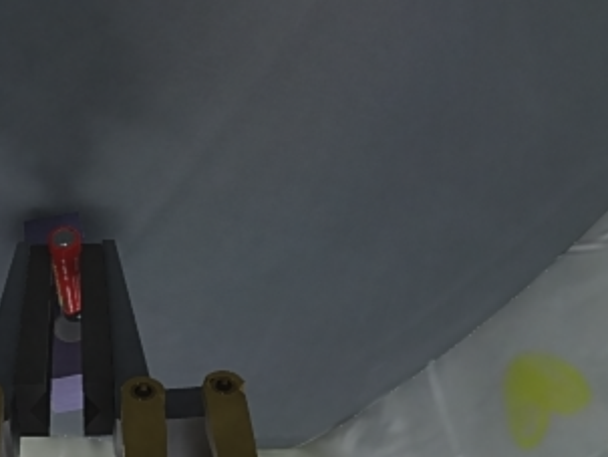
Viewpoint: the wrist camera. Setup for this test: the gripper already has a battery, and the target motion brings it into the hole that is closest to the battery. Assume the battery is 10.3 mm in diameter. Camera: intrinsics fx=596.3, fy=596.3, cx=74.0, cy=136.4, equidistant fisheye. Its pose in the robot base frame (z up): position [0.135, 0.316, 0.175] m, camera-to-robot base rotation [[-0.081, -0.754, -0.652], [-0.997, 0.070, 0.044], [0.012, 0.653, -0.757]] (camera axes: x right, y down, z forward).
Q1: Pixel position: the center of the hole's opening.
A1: (71, 326)

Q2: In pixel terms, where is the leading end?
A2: (75, 312)

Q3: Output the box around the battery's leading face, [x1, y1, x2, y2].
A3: [61, 301, 88, 324]

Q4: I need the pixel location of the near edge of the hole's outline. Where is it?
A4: (73, 339)

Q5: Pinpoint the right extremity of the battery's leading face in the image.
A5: (88, 310)

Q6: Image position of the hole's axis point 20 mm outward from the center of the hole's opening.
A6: (66, 297)

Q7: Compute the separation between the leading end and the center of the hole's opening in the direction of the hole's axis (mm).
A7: 1.2 mm

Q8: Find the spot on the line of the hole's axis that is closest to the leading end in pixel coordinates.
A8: (71, 324)

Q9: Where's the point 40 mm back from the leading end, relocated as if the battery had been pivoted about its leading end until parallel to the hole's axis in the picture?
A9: (65, 247)

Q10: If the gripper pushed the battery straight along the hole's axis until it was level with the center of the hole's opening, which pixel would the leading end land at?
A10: (75, 314)

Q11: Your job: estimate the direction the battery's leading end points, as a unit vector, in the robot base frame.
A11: [-1.00, 0.00, 0.02]

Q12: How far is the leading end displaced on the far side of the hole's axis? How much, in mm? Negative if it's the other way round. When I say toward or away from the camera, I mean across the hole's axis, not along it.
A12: 5.0

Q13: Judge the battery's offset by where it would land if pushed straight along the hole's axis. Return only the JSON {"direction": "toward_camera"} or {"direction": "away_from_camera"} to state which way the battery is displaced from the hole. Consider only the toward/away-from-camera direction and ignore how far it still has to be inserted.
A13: {"direction": "away_from_camera"}

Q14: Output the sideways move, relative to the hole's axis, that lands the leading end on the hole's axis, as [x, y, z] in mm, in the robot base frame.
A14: [0.0, 1.7, 5.3]

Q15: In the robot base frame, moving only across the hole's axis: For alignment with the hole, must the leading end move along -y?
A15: No

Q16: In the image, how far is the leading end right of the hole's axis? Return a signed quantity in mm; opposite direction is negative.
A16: 2.4

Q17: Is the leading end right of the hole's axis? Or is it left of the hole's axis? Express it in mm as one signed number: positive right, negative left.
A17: 2.4
